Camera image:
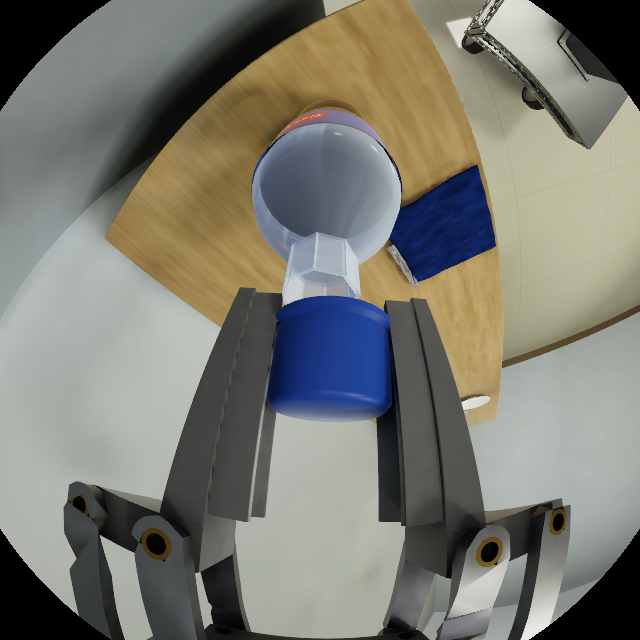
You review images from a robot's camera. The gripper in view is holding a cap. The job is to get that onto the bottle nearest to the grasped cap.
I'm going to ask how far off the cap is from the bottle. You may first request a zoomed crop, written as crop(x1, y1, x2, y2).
crop(230, 160, 500, 430)
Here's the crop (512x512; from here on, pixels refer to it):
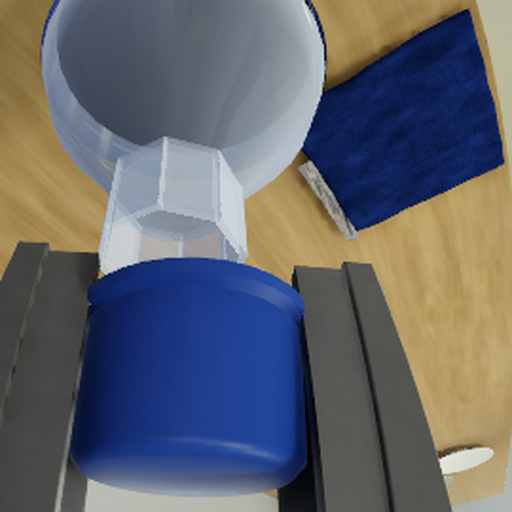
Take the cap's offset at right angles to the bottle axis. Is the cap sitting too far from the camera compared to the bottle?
No
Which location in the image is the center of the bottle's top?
[169, 260]
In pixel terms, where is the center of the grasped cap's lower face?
[193, 325]
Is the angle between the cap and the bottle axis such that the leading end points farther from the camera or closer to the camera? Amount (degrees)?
closer, 6.1°
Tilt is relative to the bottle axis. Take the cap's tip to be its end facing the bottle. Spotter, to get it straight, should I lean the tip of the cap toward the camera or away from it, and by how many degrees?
Away from the camera, 6.1°
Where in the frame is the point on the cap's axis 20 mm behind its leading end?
[187, 459]
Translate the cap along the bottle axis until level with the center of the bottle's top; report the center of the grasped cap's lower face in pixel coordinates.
[195, 234]
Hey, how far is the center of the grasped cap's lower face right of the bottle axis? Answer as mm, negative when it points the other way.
4.3
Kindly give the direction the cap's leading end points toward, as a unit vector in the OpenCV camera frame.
[0.05, -0.86, 0.51]
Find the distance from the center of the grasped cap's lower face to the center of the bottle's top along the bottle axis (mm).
18.9 mm
